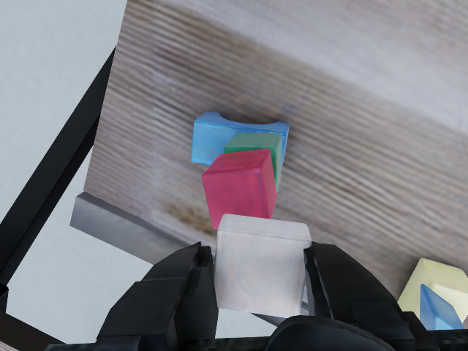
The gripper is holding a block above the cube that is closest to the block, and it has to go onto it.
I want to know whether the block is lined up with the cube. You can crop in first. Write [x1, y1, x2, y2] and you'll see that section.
[150, 100, 370, 320]
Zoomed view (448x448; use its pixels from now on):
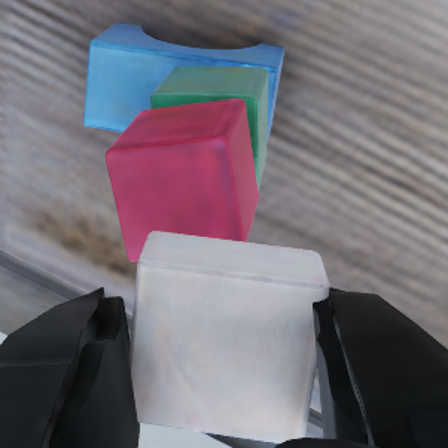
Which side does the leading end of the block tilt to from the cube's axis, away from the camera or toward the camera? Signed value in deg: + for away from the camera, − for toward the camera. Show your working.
If it were straight, the block would be seen about 36° from end-on
It's seen about 26° from end-on
Its tail end leans 36 - 26 = 10° toward the camera, so its leading end points away from the camera
=> 10
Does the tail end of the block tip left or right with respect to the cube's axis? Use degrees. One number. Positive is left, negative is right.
-4
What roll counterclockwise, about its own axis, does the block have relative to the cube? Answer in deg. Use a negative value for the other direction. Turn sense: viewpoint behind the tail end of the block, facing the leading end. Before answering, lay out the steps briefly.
Across its leading end, its midline runs from x=142, y=302 to x=308, y=325
Matched to the cube, that would run from x=142, y=322 to x=308, y=305
So it's rolled about 15° clockwise
=> -15
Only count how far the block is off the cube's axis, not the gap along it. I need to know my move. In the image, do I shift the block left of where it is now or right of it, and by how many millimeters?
Left of it, 17.6 mm
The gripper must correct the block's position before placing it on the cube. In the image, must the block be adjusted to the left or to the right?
To the left
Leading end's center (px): x=224, y=313
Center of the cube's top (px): x=174, y=204
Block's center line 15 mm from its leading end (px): x=222, y=356
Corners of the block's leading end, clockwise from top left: x=149, y=228, x=320, y=249, x=297, y=396, x=135, y=373
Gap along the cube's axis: 34.4 mm
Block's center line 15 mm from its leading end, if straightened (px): x=210, y=367
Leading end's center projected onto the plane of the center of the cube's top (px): x=247, y=226
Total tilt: 12°
